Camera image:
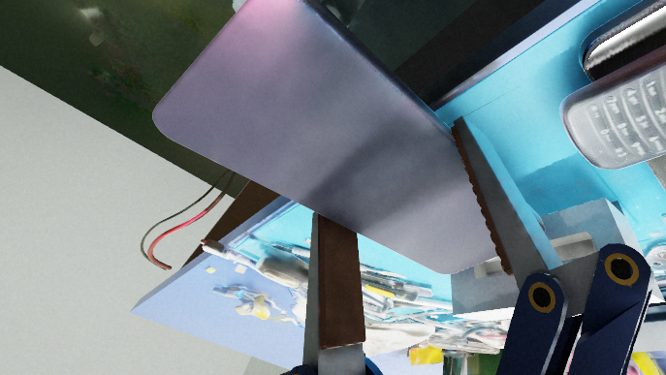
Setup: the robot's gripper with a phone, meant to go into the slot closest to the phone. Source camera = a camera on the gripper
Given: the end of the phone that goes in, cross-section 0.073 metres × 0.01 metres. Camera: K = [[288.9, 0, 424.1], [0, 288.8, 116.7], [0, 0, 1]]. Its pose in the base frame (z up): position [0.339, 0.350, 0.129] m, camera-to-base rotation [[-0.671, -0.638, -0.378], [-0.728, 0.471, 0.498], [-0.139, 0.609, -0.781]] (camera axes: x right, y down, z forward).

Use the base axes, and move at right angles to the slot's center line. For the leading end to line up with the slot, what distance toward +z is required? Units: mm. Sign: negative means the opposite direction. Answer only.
6
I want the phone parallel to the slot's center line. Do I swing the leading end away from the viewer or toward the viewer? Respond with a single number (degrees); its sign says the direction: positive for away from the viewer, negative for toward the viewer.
-1
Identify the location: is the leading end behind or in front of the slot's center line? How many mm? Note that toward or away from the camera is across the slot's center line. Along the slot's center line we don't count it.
behind, 18 mm
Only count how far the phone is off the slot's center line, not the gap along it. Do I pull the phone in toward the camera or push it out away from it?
Pull it in toward the camera, 18 mm.
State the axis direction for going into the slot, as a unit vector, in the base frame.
[-0.97, 0.00, -0.24]
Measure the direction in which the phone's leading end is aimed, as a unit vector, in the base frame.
[-0.99, 0.08, -0.14]
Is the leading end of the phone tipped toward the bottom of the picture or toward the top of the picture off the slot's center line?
down
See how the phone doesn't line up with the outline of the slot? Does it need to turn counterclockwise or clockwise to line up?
clockwise
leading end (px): (493,250)
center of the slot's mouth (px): (526,256)
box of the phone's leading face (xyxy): [451, 225, 541, 273]
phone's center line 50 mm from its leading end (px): (444,217)
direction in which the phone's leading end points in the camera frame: [0.62, 0.58, 0.52]
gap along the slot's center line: 6 mm
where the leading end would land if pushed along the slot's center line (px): (498,252)
